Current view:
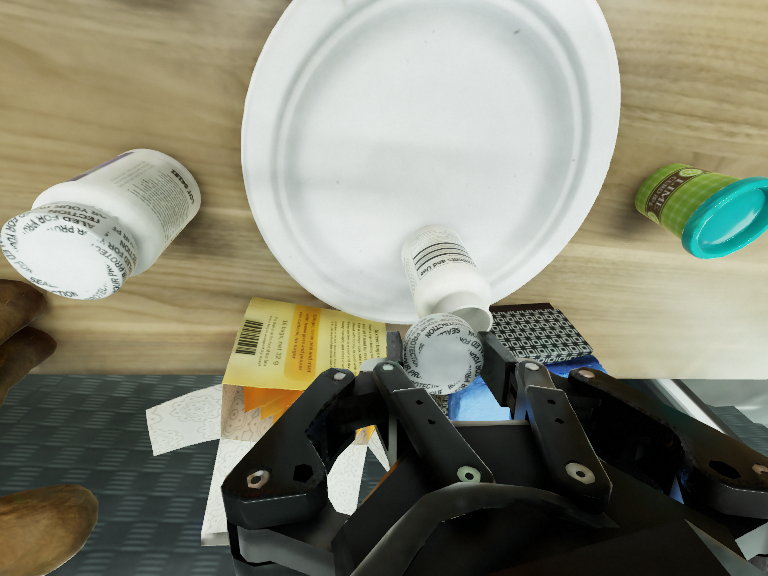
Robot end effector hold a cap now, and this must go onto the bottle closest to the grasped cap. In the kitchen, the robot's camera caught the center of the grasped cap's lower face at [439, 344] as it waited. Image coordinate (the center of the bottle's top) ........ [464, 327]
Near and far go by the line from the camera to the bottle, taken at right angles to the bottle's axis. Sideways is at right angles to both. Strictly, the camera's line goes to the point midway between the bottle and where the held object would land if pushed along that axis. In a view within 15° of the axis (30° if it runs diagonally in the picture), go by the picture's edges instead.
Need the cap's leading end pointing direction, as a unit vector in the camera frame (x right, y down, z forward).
[0.00, -0.32, 0.95]

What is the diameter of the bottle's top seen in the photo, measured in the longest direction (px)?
59 px

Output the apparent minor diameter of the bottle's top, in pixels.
39 px

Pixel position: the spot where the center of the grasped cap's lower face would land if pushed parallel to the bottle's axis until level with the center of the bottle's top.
[436, 336]

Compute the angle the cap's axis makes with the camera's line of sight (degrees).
30 deg

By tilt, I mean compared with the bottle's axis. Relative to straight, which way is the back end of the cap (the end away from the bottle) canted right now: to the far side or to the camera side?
Camera side

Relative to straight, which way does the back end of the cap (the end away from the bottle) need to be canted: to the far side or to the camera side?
Far side

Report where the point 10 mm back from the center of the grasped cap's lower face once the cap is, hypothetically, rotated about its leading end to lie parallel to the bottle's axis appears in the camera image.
[443, 359]

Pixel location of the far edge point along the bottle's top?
[470, 344]

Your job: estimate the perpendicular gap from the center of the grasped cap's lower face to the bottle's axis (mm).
16 mm
